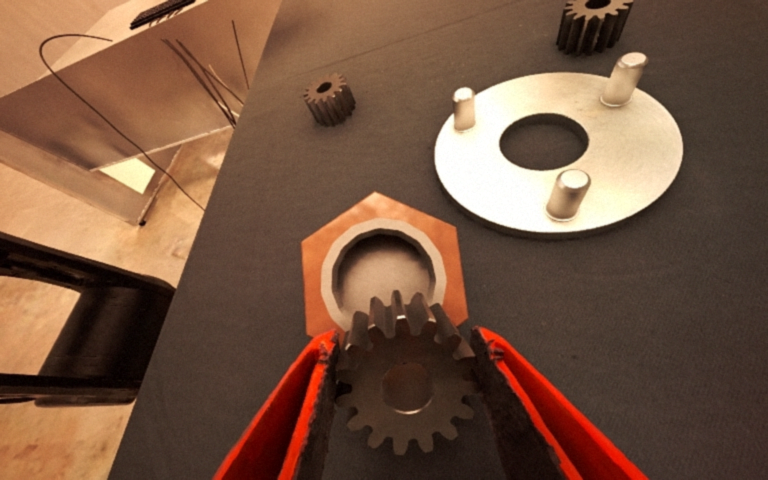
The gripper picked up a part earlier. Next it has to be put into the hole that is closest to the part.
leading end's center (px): (401, 344)
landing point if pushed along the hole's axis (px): (399, 340)
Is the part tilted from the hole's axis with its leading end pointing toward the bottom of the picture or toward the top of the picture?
up
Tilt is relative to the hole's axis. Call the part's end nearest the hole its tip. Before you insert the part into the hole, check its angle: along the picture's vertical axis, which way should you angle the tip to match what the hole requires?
Down
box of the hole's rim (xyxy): [331, 228, 435, 333]
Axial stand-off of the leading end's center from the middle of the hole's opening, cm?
Hard to tell when looking along the axis: roughly 0.20 to 1.40 cm. A side view would settle it.
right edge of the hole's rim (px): (436, 279)
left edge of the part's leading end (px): (344, 345)
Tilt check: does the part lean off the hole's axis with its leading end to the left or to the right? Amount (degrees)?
0°
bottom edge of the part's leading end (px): (400, 397)
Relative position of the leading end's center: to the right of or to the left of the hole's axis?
right
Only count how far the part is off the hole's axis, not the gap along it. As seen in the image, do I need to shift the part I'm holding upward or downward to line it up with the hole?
upward
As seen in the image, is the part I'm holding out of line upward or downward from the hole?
downward
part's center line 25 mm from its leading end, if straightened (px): (407, 365)
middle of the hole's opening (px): (383, 279)
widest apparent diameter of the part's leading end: 113 px
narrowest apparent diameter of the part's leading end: 107 px
